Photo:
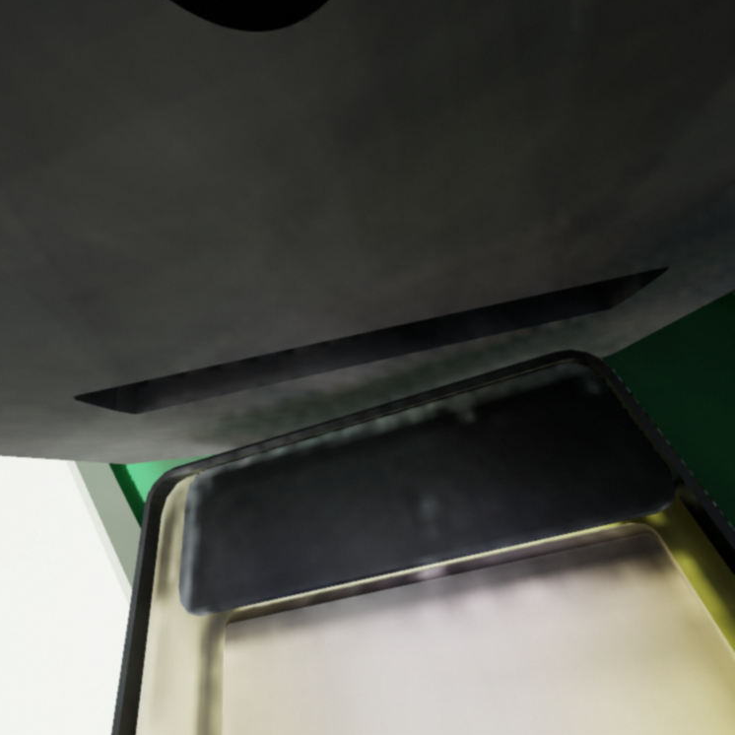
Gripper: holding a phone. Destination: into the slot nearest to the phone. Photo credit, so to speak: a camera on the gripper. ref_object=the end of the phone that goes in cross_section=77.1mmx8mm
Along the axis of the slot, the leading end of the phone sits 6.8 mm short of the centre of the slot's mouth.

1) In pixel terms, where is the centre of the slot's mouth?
(381, 346)

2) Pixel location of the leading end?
(353, 419)

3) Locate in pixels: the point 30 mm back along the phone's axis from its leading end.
(402, 650)

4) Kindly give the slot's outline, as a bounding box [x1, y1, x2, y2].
[66, 265, 674, 415]

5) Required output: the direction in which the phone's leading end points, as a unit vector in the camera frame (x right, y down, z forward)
[-0.21, -0.84, 0.50]

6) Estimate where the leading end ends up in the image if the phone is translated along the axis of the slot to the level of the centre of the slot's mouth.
(345, 383)

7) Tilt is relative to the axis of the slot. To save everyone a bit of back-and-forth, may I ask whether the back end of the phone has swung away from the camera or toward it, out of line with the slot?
Toward

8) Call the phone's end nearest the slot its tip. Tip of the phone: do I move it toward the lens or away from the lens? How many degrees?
Toward the lens, 7°

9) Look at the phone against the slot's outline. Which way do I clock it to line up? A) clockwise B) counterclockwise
A

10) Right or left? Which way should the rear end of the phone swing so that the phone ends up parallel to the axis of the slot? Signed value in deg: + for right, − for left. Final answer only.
-1

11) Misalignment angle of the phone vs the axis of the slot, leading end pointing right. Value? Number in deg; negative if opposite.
-1

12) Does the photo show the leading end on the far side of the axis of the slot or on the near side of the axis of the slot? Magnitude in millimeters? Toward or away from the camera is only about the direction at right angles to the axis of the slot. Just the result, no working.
far side, 13 mm
